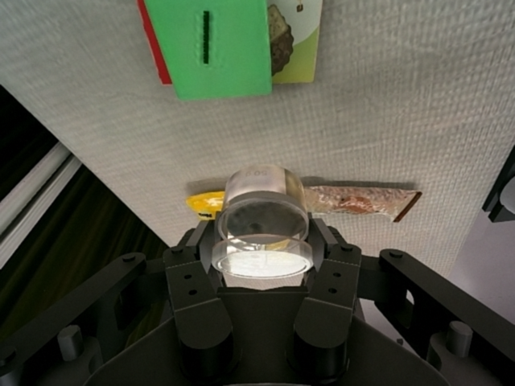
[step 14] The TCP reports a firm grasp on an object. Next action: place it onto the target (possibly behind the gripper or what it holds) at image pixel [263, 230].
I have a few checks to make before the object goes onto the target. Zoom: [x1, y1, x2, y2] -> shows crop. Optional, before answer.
[190, 150, 370, 330]
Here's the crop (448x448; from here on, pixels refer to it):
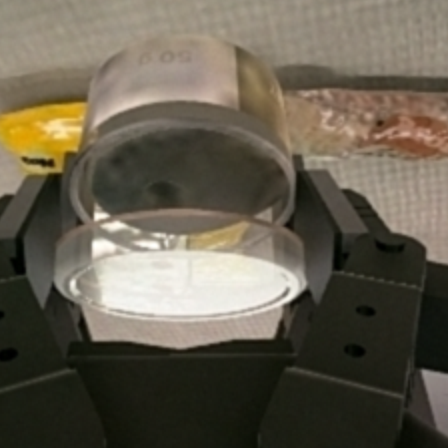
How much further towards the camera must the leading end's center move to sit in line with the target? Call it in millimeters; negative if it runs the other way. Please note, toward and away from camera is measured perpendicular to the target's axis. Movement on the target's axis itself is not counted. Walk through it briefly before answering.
Leading end at (180, 258), target at (183, 200)
Gap along the axis ≈ 13.1 mm
Pushed straight on, it lands at (180, 215)
Its miss has a component of 14.3 px farther from the camera
Scale that way ≈ 2.25 px/mm
Offset = 14.3 / 2.25 = 6.4 mm
Answer: 6.4
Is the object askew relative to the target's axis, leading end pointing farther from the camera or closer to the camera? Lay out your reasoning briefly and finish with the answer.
Leading end at (180, 258)
10 mm back along its center line: (180, 299)
If it were straight, that would be at (180, 295)
The difference has a component of 4.2 px farther from the camera
At about 2.02 px/mm, that's 4.2 / 2.02 = 2.1 mm
Its back end leans asin(2.1 / 10) = 12° that way, so its leading end points closer to the camera
Answer: closer
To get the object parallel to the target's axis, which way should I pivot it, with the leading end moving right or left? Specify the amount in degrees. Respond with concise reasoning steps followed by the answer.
Leading end at (180, 258)
10 mm back along its center line: (180, 299)
If it were straight, that would be at (180, 295)
The difference has a component of 0.5 px right
At about 4.15 px/mm, that's 0.5 / 4.15 = 0.1 mm
Its back end leans asin(0.1 / 10) = 1° that way, so its leading end points left
Answer: 1° right
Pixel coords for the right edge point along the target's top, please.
(299, 202)
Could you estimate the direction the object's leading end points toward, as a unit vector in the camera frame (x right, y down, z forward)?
[0.01, -0.85, 0.53]
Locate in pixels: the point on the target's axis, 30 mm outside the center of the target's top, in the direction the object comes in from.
(182, 310)
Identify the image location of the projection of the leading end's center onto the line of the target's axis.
(183, 244)
